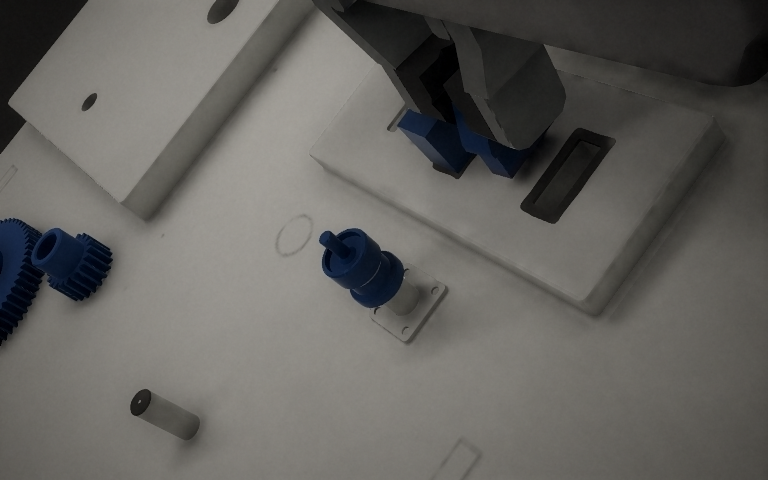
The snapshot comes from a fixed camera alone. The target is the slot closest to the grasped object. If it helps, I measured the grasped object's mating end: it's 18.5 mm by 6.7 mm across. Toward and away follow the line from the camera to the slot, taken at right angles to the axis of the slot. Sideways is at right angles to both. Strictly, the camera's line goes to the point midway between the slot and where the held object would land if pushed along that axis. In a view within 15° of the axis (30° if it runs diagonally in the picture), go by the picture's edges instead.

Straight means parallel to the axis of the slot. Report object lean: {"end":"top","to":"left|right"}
{"end":"top","to":"right"}

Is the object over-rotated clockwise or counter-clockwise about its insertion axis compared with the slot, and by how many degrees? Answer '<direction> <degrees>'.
counter-clockwise 6

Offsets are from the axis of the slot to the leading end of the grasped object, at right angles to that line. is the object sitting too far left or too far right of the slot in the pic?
too far left

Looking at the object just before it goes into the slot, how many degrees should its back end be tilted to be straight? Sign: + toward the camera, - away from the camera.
+2°

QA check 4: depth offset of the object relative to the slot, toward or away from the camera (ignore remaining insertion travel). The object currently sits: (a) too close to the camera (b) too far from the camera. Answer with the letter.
b

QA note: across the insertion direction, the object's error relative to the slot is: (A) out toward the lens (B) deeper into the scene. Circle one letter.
B
